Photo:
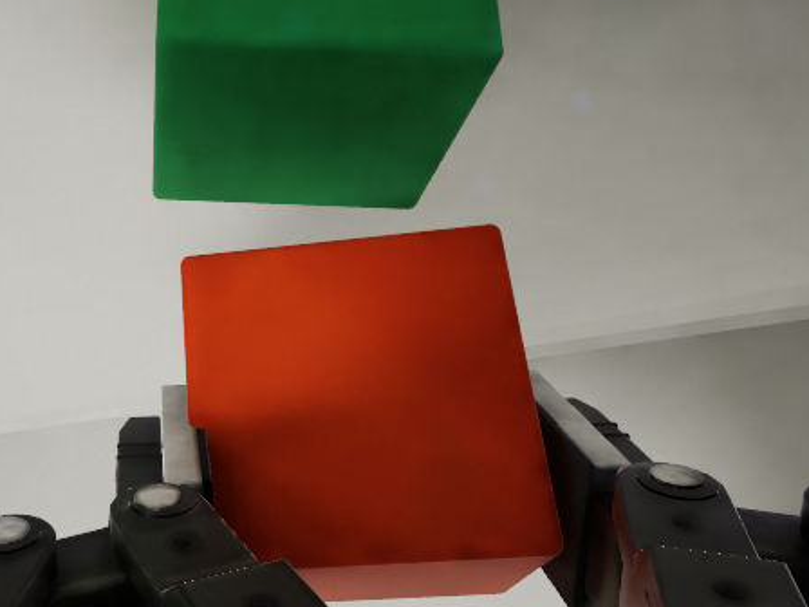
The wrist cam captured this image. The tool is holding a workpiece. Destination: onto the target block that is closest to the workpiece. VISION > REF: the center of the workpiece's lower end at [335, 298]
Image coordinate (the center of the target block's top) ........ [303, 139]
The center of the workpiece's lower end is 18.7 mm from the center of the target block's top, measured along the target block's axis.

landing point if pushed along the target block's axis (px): [332, 204]
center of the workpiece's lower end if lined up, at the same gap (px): [305, 243]
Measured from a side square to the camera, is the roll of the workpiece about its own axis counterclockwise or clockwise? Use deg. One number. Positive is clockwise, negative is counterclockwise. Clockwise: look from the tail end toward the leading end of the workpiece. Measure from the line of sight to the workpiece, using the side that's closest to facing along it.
3
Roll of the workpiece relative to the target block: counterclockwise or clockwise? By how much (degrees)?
counterclockwise, 11°
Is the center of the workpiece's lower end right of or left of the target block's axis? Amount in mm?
right, 4.7 mm
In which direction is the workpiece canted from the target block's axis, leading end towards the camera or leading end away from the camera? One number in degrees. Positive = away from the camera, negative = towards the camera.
1
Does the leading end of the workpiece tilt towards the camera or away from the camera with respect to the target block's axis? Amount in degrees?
away, 1°
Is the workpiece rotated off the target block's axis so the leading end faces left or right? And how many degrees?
left, 5°
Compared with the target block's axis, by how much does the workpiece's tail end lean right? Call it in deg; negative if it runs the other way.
5
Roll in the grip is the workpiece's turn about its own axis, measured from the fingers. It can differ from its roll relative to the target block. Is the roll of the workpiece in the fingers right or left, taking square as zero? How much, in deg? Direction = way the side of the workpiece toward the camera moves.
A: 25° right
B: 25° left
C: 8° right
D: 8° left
D
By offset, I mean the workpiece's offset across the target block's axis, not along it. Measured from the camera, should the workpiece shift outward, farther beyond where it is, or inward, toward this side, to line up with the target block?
Inward
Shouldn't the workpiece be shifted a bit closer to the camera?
Yes
